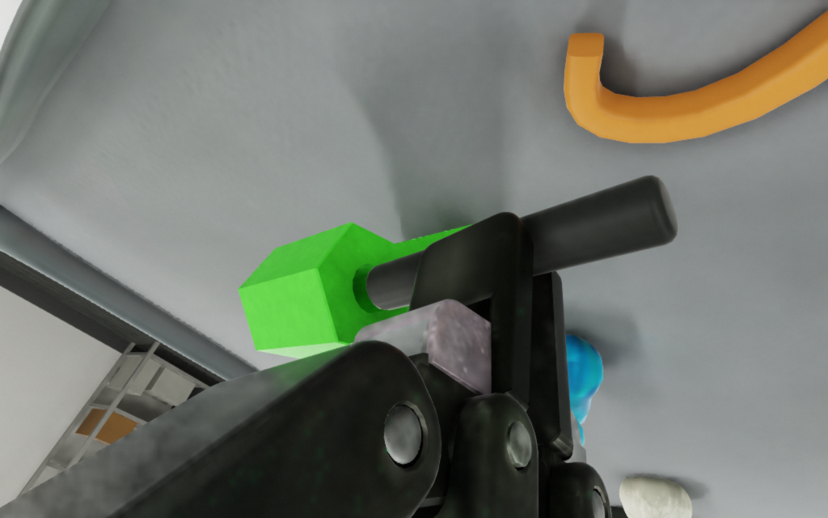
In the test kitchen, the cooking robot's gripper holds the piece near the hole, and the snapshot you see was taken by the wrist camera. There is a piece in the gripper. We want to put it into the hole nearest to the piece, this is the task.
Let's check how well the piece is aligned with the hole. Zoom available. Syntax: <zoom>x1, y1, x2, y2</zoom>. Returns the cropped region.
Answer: <zoom>290, 220, 430, 360</zoom>
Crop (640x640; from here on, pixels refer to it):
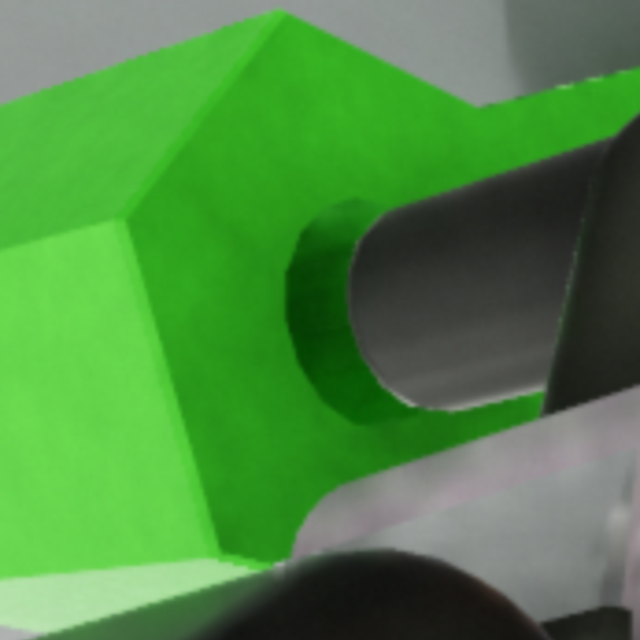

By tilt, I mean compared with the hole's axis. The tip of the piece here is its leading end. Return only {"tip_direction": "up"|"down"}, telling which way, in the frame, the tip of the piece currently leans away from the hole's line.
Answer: {"tip_direction": "down"}

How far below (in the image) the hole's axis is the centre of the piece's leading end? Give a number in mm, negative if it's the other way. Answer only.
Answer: +0.5

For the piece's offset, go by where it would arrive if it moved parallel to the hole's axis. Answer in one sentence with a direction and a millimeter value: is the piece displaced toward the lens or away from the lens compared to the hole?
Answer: It is displaced 4.1 mm toward the lens.

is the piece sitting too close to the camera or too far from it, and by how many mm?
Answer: too close to the camera, 4.1 mm

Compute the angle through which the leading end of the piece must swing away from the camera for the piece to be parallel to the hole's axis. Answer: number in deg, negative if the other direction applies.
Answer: -1
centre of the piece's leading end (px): (409,313)
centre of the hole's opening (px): (371,312)
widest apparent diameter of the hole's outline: 233 px
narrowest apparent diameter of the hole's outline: 162 px
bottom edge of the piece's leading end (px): (433,414)
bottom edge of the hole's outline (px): (393,427)
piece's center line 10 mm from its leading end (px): (538,276)
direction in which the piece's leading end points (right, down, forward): [-0.74, 0.24, 0.63]
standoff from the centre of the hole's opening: 6.9 mm
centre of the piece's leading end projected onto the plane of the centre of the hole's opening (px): (324,329)
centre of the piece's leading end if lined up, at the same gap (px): (455,295)
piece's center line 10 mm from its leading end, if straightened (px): (543,286)
